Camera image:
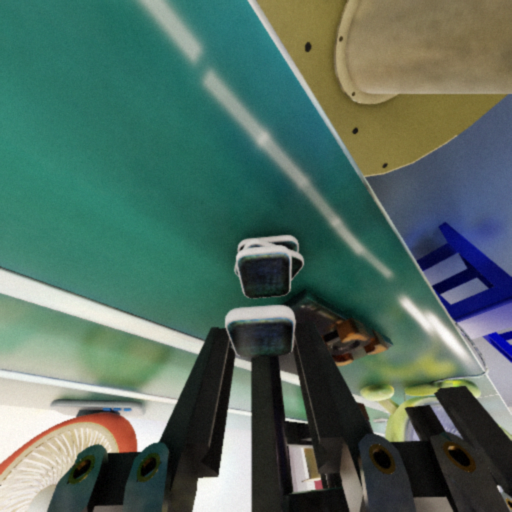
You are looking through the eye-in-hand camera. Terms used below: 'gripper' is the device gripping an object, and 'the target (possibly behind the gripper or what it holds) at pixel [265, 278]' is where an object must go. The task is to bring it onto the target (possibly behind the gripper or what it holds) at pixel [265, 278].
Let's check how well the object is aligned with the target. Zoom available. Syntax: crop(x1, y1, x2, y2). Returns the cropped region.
crop(180, 230, 310, 360)
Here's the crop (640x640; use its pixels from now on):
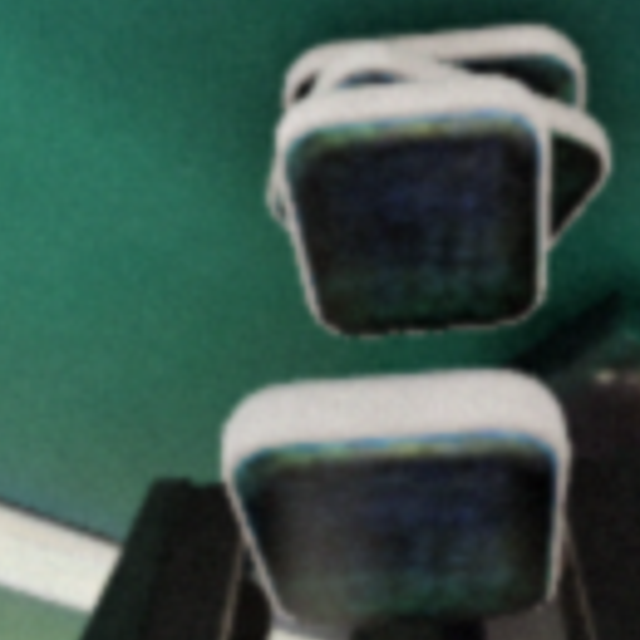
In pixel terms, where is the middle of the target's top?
(421, 237)
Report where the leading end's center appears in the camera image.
(401, 461)
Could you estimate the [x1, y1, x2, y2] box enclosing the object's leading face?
[250, 354, 525, 544]
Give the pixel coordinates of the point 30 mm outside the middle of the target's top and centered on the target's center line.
(437, 422)
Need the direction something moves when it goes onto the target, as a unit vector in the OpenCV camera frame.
[-0.03, -0.65, 0.76]
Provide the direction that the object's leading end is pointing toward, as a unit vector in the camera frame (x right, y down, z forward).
[-0.02, -0.65, 0.76]
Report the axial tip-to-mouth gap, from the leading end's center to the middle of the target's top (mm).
30.6
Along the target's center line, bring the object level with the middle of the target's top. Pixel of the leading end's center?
(391, 272)
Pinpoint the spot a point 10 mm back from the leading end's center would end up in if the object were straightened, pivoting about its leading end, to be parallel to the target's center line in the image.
(405, 540)
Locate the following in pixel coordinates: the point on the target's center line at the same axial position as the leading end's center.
(437, 426)
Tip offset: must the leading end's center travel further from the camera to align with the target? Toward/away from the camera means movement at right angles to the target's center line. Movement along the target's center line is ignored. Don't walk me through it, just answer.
no
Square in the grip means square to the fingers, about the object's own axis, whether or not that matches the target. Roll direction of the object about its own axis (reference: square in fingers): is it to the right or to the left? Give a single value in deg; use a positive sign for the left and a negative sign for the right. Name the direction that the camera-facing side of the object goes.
0
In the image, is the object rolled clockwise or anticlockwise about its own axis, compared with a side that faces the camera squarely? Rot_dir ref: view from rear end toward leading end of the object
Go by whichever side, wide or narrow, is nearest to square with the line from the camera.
anticlockwise
